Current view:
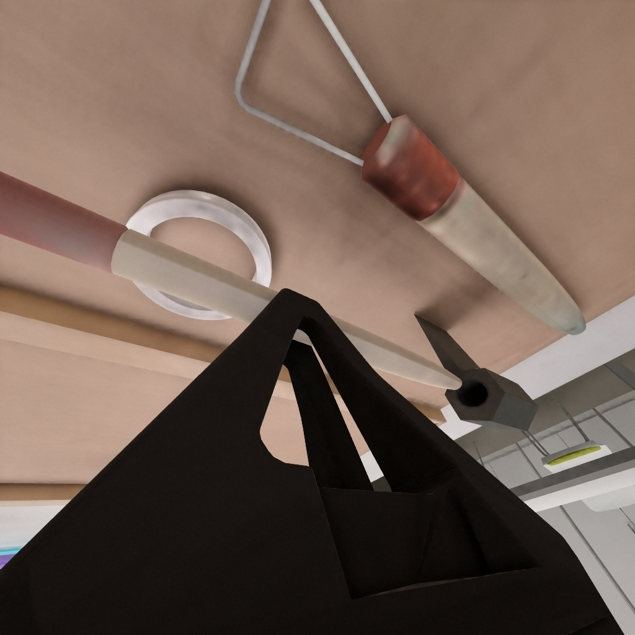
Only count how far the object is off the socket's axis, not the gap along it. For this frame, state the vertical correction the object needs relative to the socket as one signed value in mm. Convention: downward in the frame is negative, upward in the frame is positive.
-1.9 mm

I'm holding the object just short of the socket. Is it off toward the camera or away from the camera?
It's off away from the camera.

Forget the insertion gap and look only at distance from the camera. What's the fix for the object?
Move it toward the camera.

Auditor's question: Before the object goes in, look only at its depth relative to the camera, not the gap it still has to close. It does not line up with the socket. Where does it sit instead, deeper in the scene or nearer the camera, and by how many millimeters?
Deeper in the scene, 7.0 mm

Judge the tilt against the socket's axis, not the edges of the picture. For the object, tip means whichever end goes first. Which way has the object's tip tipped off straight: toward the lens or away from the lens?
Toward the lens, by 3°.
